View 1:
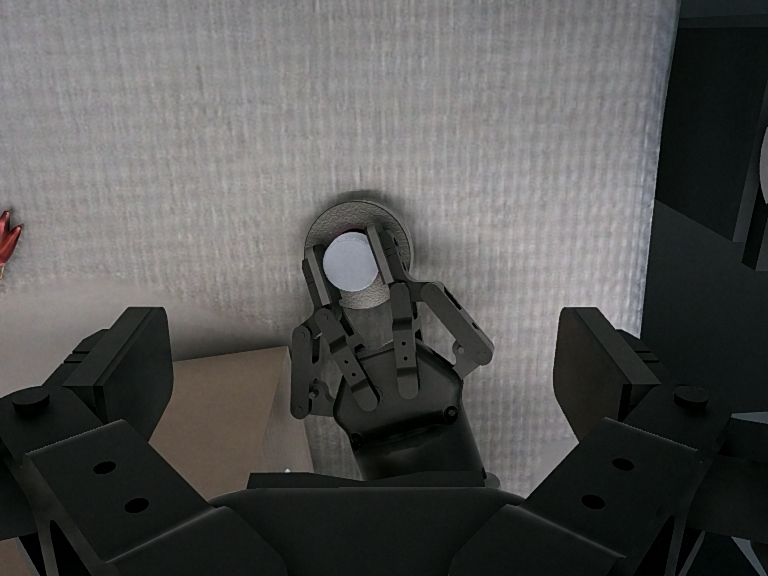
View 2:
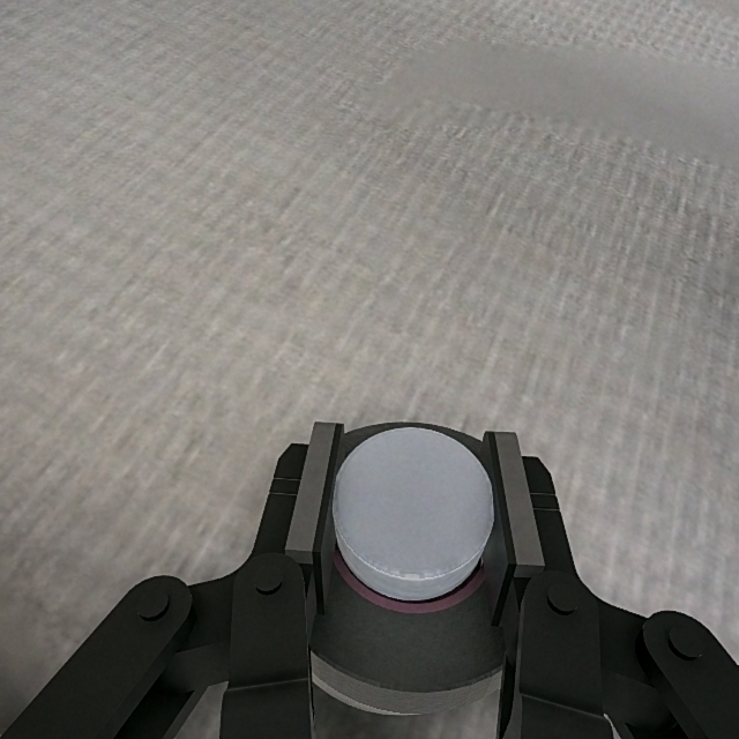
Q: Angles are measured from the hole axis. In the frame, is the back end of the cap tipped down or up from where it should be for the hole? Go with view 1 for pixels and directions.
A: down

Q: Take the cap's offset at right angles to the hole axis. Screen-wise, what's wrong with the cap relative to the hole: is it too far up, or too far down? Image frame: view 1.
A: It's too far down on the screen.

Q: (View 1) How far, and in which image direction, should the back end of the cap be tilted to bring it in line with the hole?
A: 3° to the left
